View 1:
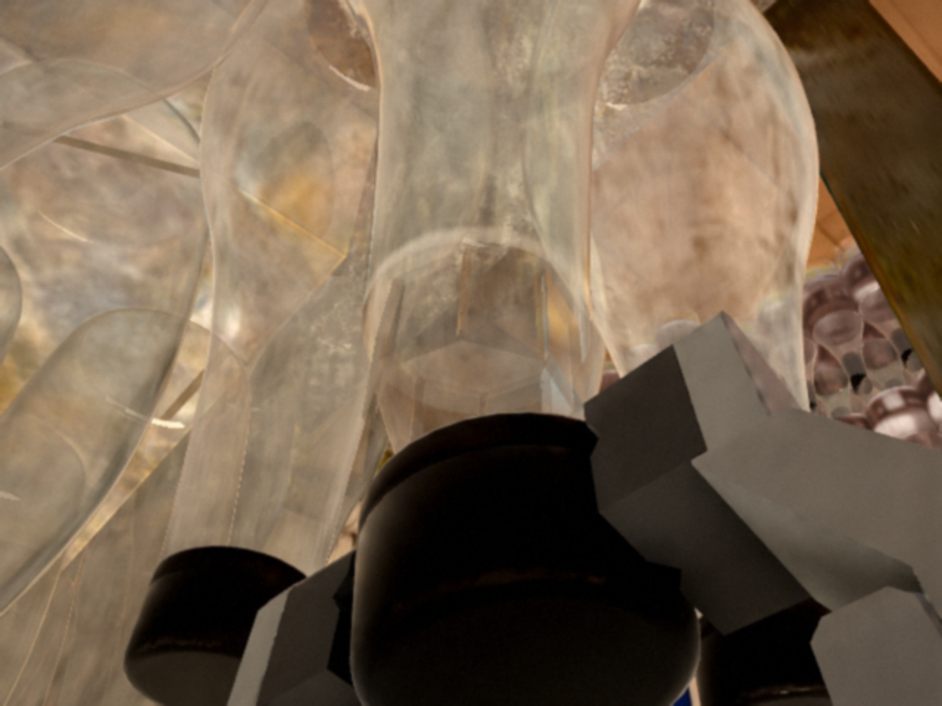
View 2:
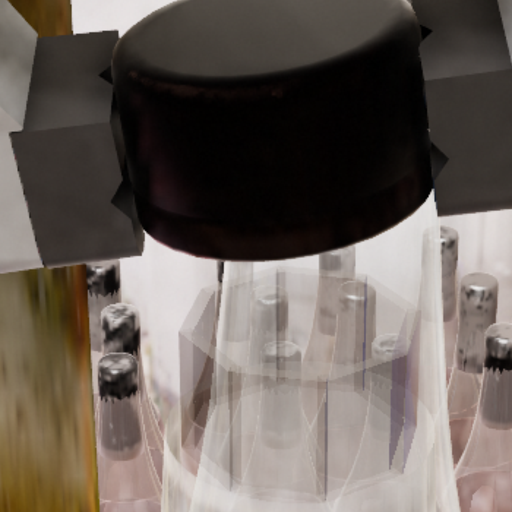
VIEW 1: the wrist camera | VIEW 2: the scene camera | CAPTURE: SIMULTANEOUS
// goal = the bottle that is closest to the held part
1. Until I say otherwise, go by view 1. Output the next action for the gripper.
Swing the held part's back end 5 deg left and 5 deg away from the camera, pivoting on its leading end. Shift the held part 4 mm left and 2 mm towards the camera. Then slide it straight on.
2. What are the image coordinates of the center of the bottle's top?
[472, 413]
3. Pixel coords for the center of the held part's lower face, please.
[509, 520]
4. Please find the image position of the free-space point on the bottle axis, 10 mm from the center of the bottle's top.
[468, 487]
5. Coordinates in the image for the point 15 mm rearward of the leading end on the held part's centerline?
[525, 656]
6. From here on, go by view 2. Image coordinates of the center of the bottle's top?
[301, 320]
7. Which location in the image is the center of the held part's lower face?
[285, 191]
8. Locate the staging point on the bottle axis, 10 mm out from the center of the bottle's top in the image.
[301, 230]
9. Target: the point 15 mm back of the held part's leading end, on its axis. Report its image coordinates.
[265, 50]
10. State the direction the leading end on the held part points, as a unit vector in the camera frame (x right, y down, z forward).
[0.14, 0.88, 0.46]
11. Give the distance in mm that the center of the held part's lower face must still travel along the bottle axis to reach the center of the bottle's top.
12 mm
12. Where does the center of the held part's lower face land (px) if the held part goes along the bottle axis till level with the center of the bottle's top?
[285, 299]
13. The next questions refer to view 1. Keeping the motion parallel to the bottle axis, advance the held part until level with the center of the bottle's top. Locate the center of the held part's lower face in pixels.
[509, 429]
